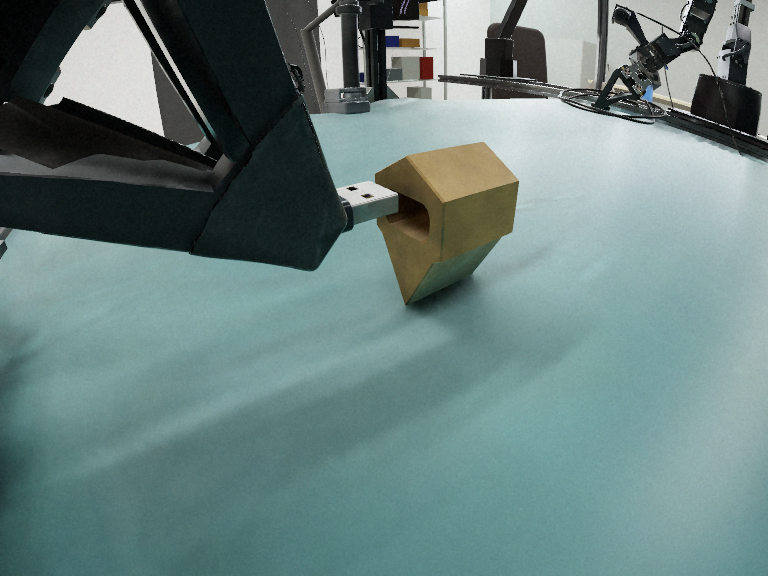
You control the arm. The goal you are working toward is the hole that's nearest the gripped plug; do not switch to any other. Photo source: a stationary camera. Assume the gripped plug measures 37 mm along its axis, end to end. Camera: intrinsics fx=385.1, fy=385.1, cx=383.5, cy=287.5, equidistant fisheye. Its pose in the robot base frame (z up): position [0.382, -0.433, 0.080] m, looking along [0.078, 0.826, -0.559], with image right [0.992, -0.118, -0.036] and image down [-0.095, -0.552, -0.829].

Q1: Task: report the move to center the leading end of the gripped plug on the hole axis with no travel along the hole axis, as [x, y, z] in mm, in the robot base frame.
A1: [1.0, -1.8, -5.5]
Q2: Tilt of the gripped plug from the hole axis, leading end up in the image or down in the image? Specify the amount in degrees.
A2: down, 1.0°
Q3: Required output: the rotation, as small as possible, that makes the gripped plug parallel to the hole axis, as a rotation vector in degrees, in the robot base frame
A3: [0, -1, 0]
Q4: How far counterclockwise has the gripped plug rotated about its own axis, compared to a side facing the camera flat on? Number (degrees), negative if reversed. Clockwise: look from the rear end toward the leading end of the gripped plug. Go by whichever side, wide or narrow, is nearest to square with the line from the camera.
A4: -24.3
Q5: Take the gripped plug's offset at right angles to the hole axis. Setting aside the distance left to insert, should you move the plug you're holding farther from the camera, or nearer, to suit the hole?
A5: Farther
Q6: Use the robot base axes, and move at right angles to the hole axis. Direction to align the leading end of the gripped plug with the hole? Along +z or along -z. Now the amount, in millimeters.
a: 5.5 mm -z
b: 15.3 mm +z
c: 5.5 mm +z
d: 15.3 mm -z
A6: a
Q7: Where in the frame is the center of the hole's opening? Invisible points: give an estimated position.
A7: x=405, y=215
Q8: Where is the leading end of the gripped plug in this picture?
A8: x=382, y=195
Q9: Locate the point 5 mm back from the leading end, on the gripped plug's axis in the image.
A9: x=363, y=200
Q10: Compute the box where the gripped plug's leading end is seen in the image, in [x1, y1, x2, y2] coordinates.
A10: [367, 180, 398, 213]
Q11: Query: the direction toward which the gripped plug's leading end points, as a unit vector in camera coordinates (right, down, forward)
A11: [0.82, -0.33, 0.47]
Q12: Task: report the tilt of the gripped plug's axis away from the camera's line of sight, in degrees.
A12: 57.6°
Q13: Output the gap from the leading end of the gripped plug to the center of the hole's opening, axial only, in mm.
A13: 5.0 mm
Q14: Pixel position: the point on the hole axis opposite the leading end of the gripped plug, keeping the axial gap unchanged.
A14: x=388, y=220
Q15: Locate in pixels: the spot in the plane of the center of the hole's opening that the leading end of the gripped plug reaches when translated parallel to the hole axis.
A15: x=399, y=191
